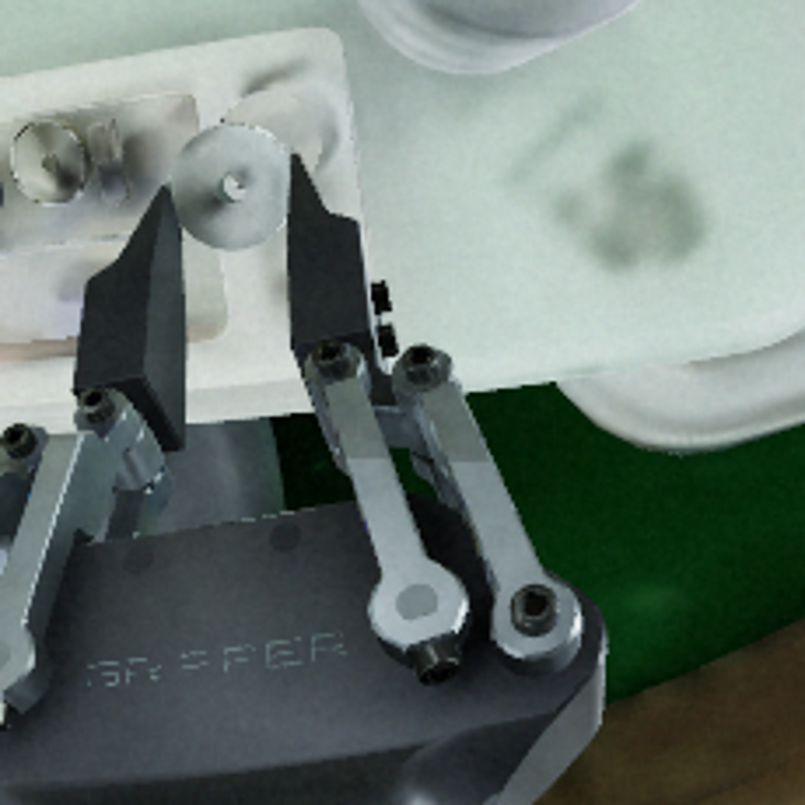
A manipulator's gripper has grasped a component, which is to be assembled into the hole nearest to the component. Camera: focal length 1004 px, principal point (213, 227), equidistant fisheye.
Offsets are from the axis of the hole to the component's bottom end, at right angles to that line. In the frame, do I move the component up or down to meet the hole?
up
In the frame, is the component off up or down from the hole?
down
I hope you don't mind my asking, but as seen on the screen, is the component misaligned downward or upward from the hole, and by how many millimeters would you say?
Downward, 6 mm
